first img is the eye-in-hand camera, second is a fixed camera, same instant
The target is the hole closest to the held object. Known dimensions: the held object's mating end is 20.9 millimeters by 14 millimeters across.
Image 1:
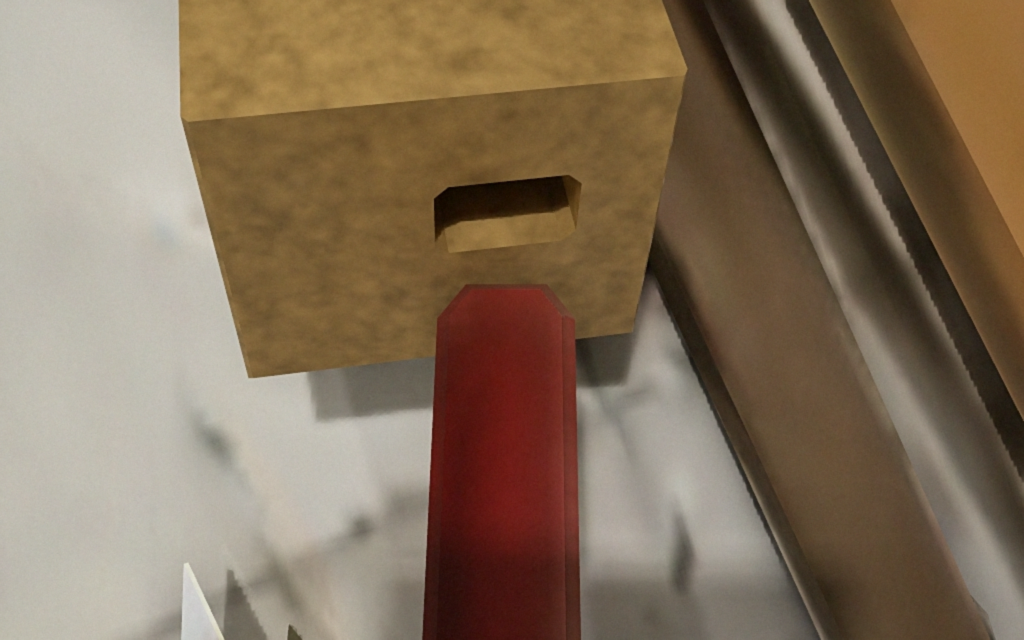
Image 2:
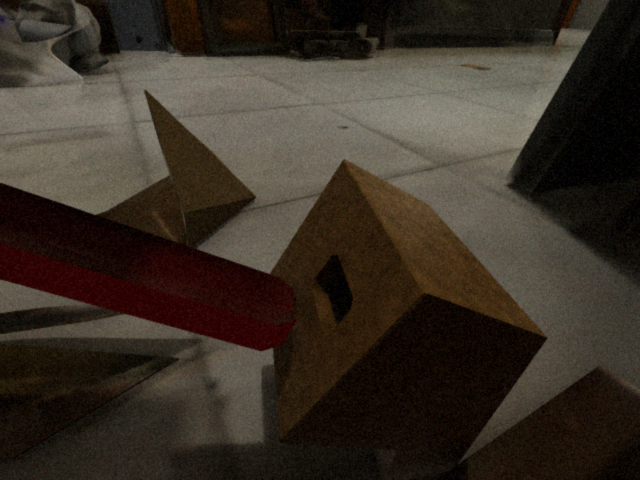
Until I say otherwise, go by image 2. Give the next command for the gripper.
Swing the held object's tail end 2.5° down in the image and 12.0° toward the camera, pivoting on its leading end. Turn it 3.6° clockwise, as seen from its tail end. Shift the held object 10.2 mm up in the image and 9.6 mm toward the camera. Then push it straight in.
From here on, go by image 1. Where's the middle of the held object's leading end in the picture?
(507, 300)
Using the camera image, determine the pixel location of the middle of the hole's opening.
(507, 214)
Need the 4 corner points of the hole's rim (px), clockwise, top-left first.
(433, 188), (583, 173), (574, 239), (435, 254)
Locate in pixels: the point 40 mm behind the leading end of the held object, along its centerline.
(501, 547)
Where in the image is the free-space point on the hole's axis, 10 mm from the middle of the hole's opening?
(518, 266)
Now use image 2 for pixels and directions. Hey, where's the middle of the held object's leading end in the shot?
(289, 318)
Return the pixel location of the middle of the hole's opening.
(330, 292)
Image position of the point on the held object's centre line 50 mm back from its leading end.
(111, 262)
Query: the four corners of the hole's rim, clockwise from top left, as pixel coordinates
(335, 250), (355, 304), (324, 340), (310, 284)
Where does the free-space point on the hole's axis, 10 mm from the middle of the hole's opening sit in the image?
(300, 283)
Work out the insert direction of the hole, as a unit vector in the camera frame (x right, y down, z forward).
[0.84, 0.33, 0.44]
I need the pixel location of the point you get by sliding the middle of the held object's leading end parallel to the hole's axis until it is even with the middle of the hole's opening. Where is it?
(305, 322)
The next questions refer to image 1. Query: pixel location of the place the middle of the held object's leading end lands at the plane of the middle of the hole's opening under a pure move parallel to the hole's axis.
(501, 272)
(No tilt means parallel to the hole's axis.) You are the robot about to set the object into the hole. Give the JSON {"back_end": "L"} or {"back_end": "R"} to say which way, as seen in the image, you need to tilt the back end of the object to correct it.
{"back_end": "R"}
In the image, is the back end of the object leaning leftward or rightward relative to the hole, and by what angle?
Leftward, 11.5°
